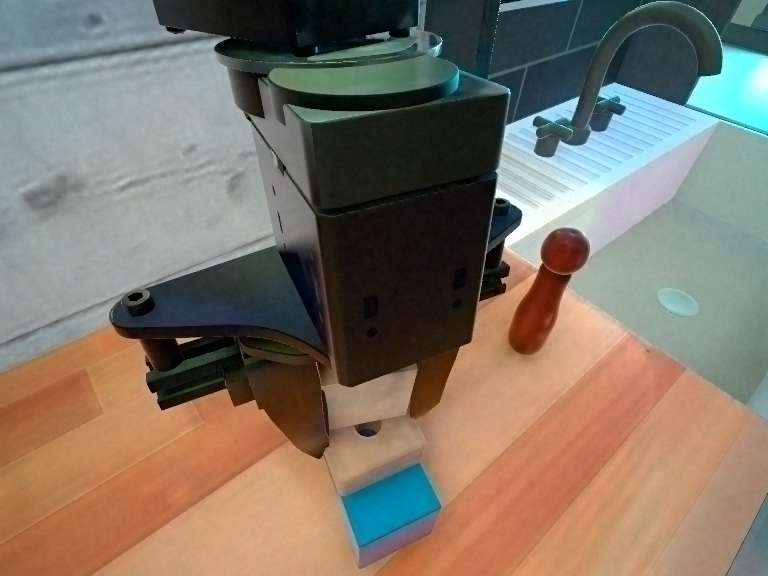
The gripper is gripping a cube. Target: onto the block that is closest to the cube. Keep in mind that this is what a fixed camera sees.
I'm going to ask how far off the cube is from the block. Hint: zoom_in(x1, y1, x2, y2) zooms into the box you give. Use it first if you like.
zoom_in(190, 290, 470, 570)
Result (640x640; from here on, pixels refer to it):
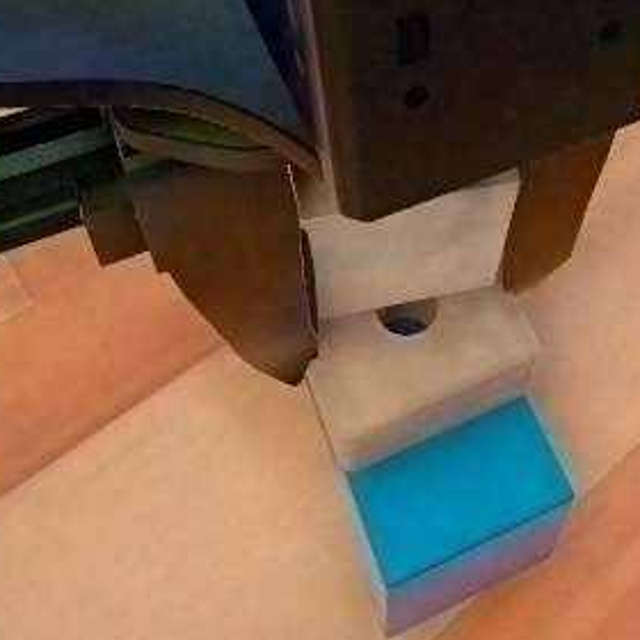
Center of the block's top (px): [404, 300]
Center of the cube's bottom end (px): [371, 213]
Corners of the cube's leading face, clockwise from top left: [257, 147], [445, 116], [494, 284], [283, 327]
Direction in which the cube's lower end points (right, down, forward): [-0.07, 0.65, 0.75]
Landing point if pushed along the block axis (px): [371, 234]
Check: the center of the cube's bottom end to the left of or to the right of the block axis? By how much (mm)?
4.8 mm left
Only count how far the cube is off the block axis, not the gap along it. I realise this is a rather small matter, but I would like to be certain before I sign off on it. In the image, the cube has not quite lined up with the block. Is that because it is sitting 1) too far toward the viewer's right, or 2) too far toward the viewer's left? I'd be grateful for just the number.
2
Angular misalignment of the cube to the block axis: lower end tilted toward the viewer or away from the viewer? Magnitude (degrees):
4° away
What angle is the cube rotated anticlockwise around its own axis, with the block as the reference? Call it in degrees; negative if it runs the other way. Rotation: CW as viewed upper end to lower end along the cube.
-11
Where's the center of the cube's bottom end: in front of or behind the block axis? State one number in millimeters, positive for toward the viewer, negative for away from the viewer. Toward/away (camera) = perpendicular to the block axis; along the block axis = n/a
-10.8
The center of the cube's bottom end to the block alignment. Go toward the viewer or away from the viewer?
Toward
